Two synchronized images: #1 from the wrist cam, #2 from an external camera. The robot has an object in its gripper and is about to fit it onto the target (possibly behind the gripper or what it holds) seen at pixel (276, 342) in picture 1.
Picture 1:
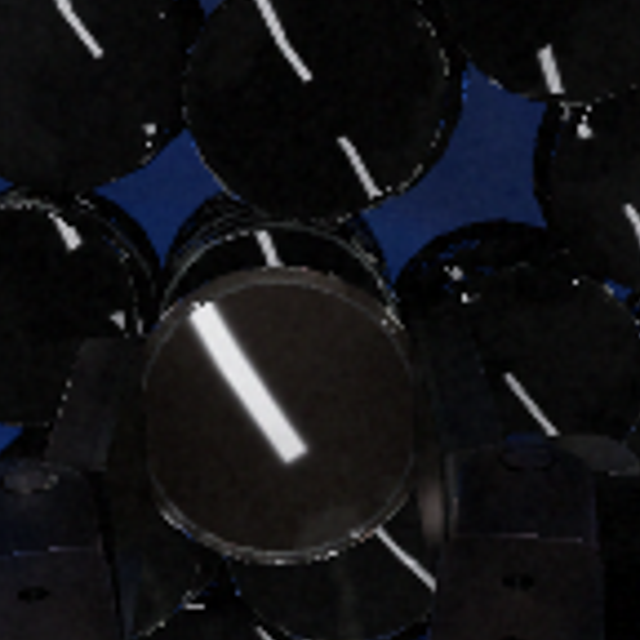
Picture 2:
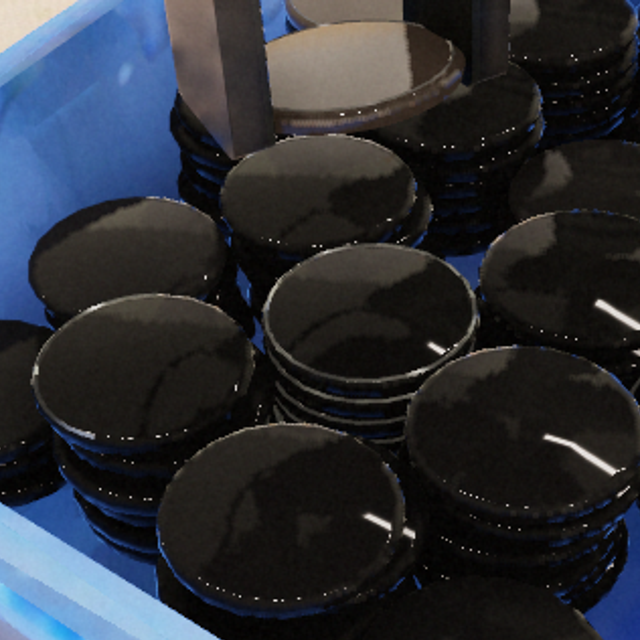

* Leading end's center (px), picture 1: (277, 414)
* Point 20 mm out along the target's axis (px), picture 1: (278, 394)
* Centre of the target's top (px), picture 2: (369, 302)
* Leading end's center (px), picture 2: (343, 83)
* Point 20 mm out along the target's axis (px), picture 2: (365, 206)
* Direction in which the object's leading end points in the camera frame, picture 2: [0.14, 0.82, 0.56]
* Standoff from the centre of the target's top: 39.4 mm
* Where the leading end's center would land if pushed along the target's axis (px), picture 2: (354, 284)
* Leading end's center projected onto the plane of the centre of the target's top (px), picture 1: (274, 306)

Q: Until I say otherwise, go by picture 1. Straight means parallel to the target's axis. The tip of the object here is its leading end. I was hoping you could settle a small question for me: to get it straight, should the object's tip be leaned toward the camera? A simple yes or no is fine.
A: Yes

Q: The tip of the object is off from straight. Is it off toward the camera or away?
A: away

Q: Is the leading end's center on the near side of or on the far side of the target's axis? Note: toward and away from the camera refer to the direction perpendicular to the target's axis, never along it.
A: Near side

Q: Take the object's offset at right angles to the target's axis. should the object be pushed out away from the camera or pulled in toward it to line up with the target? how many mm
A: pushed out away from the camera, 5.6 mm

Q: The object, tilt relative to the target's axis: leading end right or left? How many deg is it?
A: 0°
